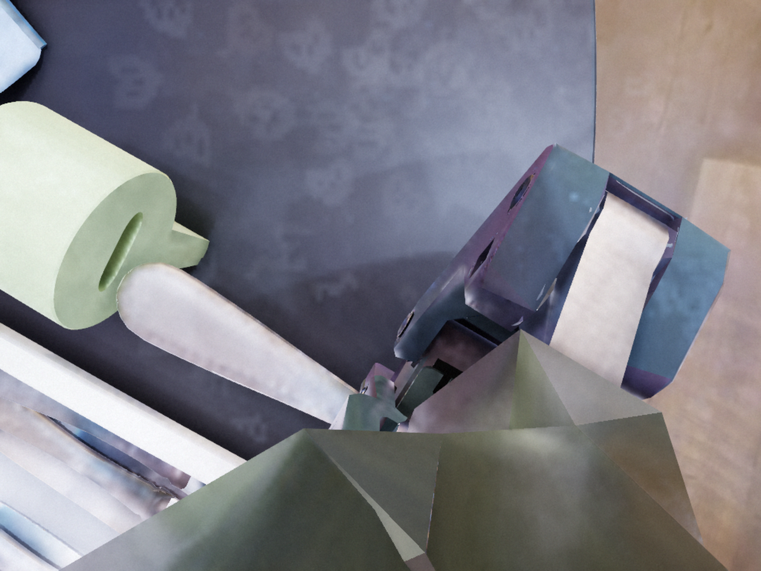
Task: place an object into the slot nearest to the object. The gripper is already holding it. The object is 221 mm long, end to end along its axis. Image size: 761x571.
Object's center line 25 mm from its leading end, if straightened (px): (201, 328)
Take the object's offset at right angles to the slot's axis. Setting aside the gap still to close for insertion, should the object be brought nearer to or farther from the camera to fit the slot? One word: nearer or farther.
nearer
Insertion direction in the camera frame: [-0.87, -0.48, 0.11]
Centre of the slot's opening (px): (120, 252)
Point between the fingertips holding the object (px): (389, 415)
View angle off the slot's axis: 63.8°
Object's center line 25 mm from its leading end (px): (205, 329)
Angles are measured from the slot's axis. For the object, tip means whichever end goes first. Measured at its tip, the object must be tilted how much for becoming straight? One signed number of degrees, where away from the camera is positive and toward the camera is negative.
+8.6°
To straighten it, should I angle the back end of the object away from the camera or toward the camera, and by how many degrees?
Toward the camera, 8.6 degrees
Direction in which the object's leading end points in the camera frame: [-0.87, -0.50, -0.04]
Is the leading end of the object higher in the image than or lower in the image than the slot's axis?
Lower
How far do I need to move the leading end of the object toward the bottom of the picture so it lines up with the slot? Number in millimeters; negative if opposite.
-6.4
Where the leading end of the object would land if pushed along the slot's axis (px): (114, 277)
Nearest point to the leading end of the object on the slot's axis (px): (127, 256)
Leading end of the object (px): (121, 281)
